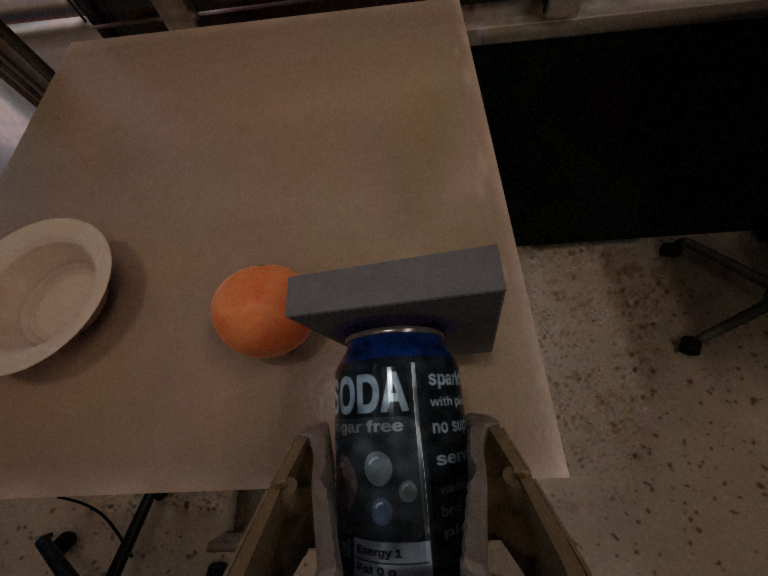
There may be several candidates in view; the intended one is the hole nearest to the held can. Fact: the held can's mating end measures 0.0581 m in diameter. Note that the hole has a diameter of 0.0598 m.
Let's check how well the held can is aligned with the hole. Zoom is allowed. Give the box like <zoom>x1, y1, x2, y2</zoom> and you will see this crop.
<zoom>240, 156, 660, 576</zoom>
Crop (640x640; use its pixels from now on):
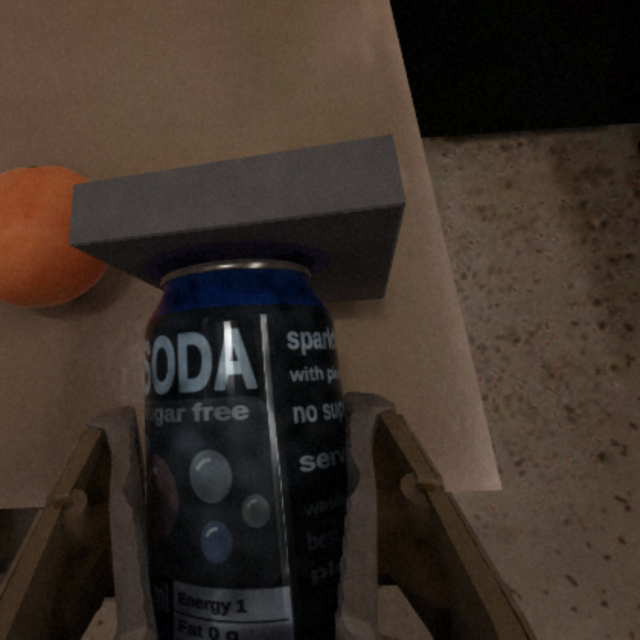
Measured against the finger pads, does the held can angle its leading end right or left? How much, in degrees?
0 degrees
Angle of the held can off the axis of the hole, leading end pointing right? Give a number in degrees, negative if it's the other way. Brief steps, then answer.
Leading end at (235, 277)
50 mm back along its center line: (244, 426)
If it were straight, that would be at (242, 427)
The difference has a component of 2.5 px right
At about 3.04 px/mm, that's 2.5 / 3.04 = 0.8 mm
Its rear end leans asin(0.8 / 50) = 1° that way, so its leading end points left
Answer: -1
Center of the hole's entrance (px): (235, 268)
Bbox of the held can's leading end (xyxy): [161, 258, 309, 291]
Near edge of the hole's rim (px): (234, 246)
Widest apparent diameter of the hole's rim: 158 px
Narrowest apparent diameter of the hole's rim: 38 px
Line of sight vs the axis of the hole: 76 degrees
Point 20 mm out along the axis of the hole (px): (238, 322)
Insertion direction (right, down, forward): [-0.03, -0.93, 0.37]
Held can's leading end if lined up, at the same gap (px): (236, 280)
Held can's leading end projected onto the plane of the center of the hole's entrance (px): (234, 265)
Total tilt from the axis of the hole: 1 degree
